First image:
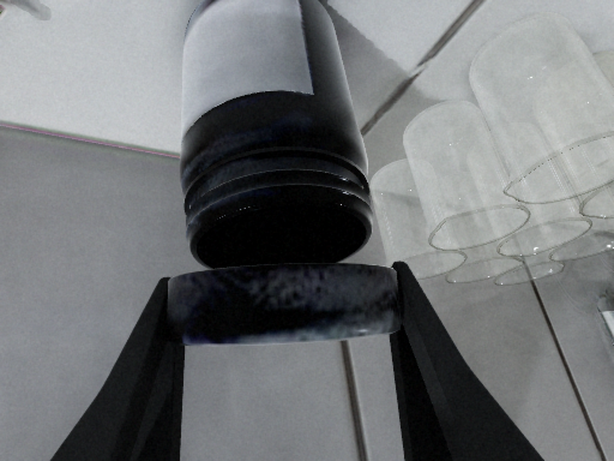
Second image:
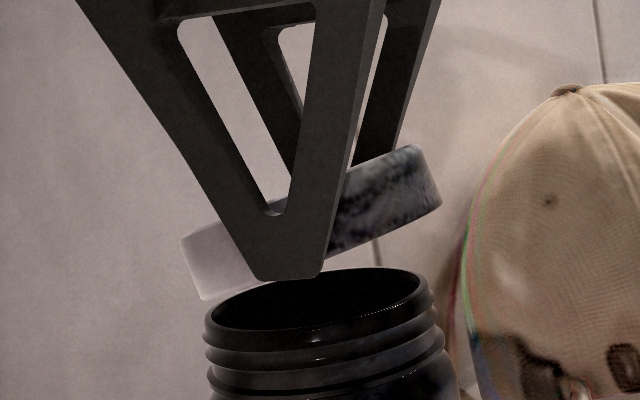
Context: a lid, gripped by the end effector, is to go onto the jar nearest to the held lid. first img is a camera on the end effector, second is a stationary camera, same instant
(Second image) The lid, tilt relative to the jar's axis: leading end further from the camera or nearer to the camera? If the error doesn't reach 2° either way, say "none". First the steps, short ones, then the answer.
Leading end at (322, 251)
10 mm back along its center line: (307, 214)
If it were straight, that would be at (315, 212)
The difference has a component of 0.9 px further from the camera
At about 0.67 px/mm, that's 0.9 / 0.67 = 1.3 mm
Its back end leans asin(1.3 / 10) = 7° that way, so its leading end points nearer to the camera
=> Nearer
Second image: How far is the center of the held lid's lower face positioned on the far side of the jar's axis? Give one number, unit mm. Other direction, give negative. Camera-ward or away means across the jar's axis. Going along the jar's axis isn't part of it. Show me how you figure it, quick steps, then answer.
The second image: leading end at (322, 251), jar at (315, 296)
The first image: leading end at (284, 277), jar at (283, 247)
Let g be the gap along the axis, d the offset away from the second image's camera, and s the offset to the right in the second image
s ≈ 3.7 mm
In the second image it looks 10.7 mm out along the axis: 0.97 g + 0.24 d = 10.7
In the first image it looks -0.7 mm across the axis (right is positive): -0.96 d - 0.28 s = -0.7
Solving: g = 11.1 mm, d = -0.4 mm
=> -0.4
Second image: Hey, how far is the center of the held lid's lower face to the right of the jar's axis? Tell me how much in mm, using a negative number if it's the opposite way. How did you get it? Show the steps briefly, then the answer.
Leading end at (322, 251), jar at (315, 296)
Gap along the axis ≈ 11.2 mm
Pushed straight on, it lands at (330, 294)
Its miss has a component of 14.9 px to the right
Scale that way ≈ 3.99 px/mm
Offset = 14.9 / 3.99 = 3.7 mm
=> 3.7
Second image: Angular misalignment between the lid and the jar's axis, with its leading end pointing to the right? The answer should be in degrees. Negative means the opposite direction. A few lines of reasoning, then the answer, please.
Leading end at (322, 251)
10 mm back along its center line: (307, 214)
If it were straight, that would be at (315, 212)
The difference has a component of 8.3 px to the left
At about 4.03 px/mm, that's 8.3 / 4.03 = 2.1 mm
Its back end leans asin(2.1 / 10) = 12° that way, so its leading end points to the right
=> 12
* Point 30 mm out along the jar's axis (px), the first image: (293, 344)
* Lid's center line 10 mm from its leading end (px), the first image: (285, 311)
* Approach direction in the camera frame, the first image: [-0.13, -0.89, 0.43]
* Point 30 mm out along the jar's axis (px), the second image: (294, 179)
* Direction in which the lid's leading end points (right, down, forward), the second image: [0.37, 0.93, 0.02]
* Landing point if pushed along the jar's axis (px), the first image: (280, 243)
